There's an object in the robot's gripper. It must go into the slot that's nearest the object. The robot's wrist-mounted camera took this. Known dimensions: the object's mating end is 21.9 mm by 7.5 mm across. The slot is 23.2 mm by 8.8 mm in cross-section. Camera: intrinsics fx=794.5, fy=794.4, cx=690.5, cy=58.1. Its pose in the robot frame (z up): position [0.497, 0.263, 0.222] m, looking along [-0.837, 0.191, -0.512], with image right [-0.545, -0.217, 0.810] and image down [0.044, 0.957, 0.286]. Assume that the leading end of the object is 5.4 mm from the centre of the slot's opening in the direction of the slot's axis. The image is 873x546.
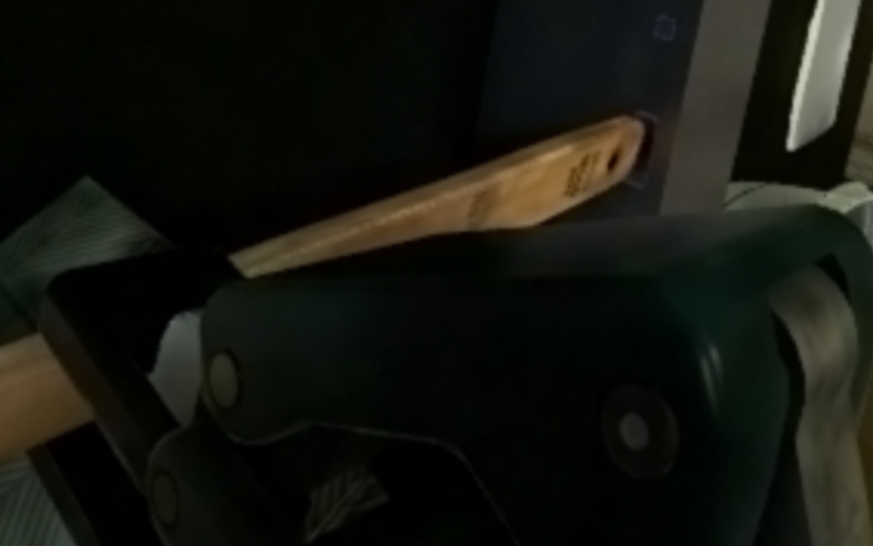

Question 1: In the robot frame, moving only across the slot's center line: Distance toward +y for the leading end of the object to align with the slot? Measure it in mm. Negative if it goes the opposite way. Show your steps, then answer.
Move toward the bottom of the picture ≈ 2.6 mm, along [0.00, 0.86, 0.50]
Move further from the camera ≈ 1.2 mm, along [0.00, 0.50, -0.86]
y: 2.6 × 0.86 + 1.2 × 0.5 = 2.8 mm
Answer: 2.8
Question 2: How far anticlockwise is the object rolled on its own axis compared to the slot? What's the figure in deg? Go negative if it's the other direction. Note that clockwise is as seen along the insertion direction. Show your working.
Across its leading end, its midline runs from (626,161) to (637,126)
Matched to the slot, that would run from (627,162) to (635,125)
So it's rolled about 6° clockwise
Answer: -6
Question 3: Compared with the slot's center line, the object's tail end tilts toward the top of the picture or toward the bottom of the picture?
down
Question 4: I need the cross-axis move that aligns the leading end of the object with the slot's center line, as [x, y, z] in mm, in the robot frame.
[0.0, 2.8, 0.2]
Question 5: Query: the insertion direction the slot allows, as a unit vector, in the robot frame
[-1.00, 0.00, 0.00]
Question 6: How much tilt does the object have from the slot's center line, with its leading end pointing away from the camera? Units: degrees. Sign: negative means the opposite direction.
11
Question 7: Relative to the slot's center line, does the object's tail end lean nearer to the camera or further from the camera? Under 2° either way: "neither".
nearer
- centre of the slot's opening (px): (640,149)
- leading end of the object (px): (631,144)
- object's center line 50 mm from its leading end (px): (553,177)
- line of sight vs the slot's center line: 38°
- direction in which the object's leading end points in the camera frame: [0.36, -0.09, 0.93]
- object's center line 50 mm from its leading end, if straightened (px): (523,167)
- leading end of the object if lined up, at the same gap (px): (630,152)
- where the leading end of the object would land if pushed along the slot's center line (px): (641,141)
